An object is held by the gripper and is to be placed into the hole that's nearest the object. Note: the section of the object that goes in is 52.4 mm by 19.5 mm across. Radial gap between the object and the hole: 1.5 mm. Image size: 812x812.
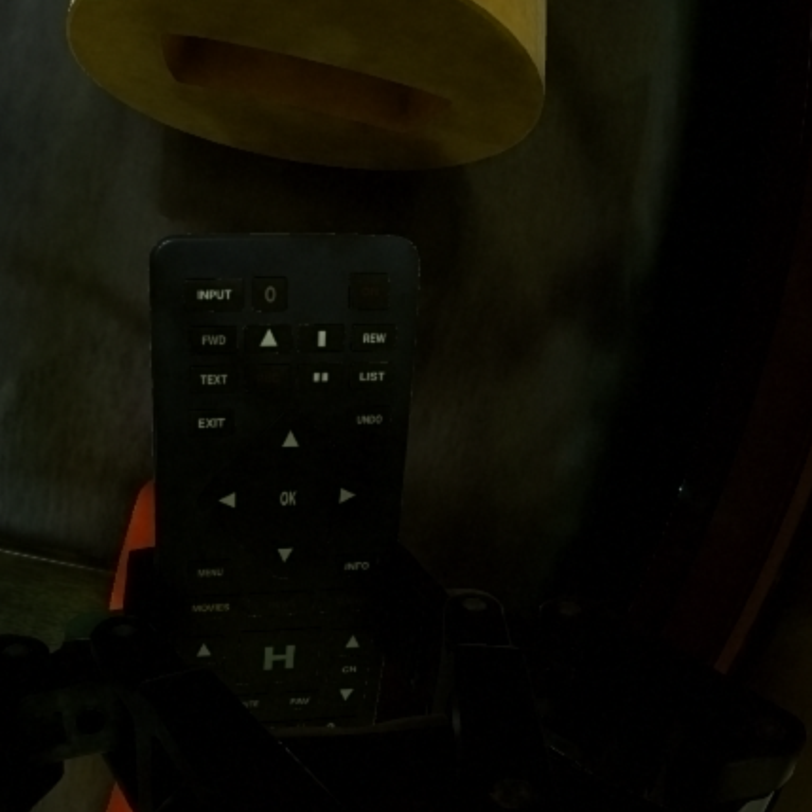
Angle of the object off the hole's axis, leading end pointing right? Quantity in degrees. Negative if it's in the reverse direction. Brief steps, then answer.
Leading end at [281, 232]
50 mm back along its center line: [278, 473]
If it were straight, that would be at [235, 480]
The difference has a component of 42.5 px right
At about 4.9 px/mm, that's 42.5 / 4.9 = 8.7 mm
Its rear end leans asin(8.7 / 50) = 10° that way, so its leading end points left
Answer: -10
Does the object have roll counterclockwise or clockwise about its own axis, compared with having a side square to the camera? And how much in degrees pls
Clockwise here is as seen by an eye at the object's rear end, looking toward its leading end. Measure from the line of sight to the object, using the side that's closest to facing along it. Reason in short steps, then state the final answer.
Across its leading end, its midline runs from [158, 232] to [397, 235]
Square to the camera, that would run from [160, 232] to [402, 235]
So it's rolled about 10° clockwise
Answer: 10° clockwise
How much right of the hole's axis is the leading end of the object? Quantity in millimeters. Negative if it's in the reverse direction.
0.9
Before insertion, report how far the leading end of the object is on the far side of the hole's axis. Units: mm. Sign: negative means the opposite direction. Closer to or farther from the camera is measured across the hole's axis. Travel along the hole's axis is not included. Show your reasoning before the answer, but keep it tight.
Leading end at [281, 232], hole at [301, 84]
Gap along the axis ≈ 28.6 mm
Pushed straight in, it lands at [303, 103]
Its miss has a component of 18.8 px farther from the camera
Scale that way ≈ 2.05 px/mm
Offset = 18.8 / 2.05 = 9.2 mm
Answer: 9.2
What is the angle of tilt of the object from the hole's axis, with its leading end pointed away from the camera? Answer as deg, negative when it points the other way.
-13
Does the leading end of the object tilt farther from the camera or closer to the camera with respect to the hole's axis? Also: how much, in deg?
13° closer
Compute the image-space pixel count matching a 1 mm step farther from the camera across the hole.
2.2
